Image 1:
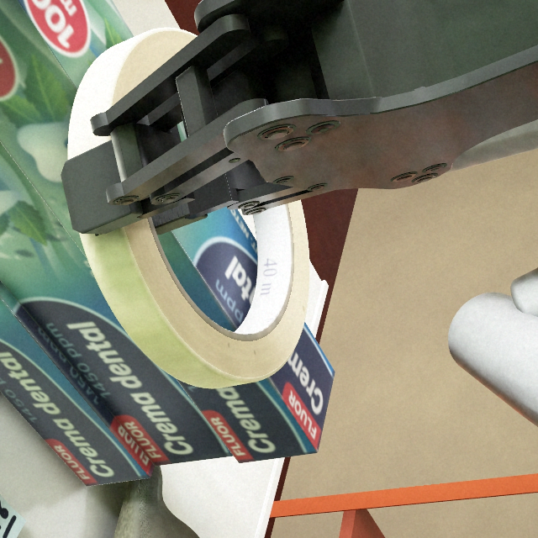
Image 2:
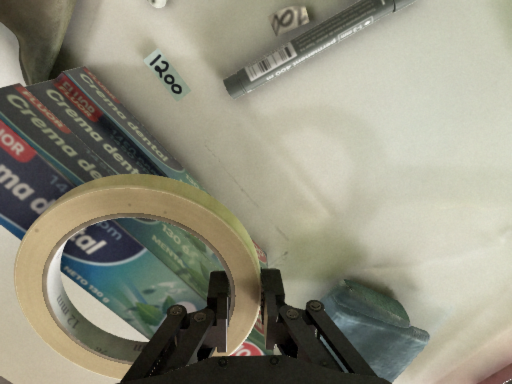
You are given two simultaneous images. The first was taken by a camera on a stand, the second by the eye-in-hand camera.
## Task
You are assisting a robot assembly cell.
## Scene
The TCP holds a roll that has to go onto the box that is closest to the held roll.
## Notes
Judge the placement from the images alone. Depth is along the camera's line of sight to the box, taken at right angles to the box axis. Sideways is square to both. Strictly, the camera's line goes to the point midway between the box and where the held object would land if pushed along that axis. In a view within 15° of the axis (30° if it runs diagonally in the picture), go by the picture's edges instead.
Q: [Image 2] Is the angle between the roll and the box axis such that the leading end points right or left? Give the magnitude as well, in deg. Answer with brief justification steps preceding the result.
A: Leading end at (147, 278)
10 mm back along its center line: (142, 292)
If it were straight, that would be at (142, 292)
The difference has a component of 0.4 px right
At about 2.3 px/mm, that's 0.4 / 2.3 = 0.2 mm
Its back end leans asin(0.2 / 10) = 1° that way, so its leading end points left
=> 1° left
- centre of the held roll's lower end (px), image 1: (189, 213)
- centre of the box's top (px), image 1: (208, 220)
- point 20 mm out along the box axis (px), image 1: (264, 205)
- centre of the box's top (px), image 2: (120, 274)
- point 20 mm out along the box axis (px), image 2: (105, 303)
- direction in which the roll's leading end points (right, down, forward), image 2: [-0.05, -0.40, 0.91]
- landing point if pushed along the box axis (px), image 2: (148, 277)
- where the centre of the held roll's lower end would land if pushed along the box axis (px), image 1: (186, 214)
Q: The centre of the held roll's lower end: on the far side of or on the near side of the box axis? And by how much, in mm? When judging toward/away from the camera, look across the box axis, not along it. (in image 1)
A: 12.2 mm to the near side
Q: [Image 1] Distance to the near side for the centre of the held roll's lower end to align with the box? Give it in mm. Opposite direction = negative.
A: -12.2
